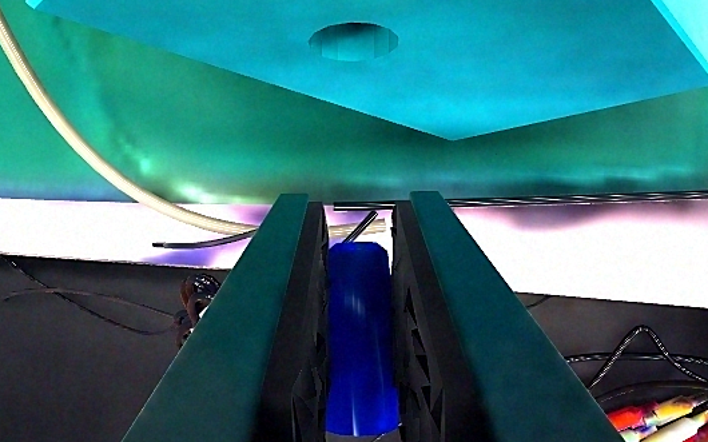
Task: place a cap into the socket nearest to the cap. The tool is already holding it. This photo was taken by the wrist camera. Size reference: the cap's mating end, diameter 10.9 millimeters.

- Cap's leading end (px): (356, 242)
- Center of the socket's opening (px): (353, 43)
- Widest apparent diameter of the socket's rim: 90 px
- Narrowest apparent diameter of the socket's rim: 38 px
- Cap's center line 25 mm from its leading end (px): (360, 416)
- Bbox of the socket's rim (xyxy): [308, 22, 398, 61]
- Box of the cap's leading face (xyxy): [325, 241, 387, 244]
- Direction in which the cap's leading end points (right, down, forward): [-0.02, -1.00, 0.02]
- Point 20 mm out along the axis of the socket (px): (356, 192)
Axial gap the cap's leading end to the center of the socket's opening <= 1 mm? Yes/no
No
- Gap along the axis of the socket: 26 mm
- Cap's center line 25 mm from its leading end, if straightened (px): (360, 417)
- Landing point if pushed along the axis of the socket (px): (352, 64)
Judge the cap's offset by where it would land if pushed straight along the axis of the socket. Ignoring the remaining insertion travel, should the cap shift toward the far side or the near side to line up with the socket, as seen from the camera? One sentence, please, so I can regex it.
It should shift toward the near side.
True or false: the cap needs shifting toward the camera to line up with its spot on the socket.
True
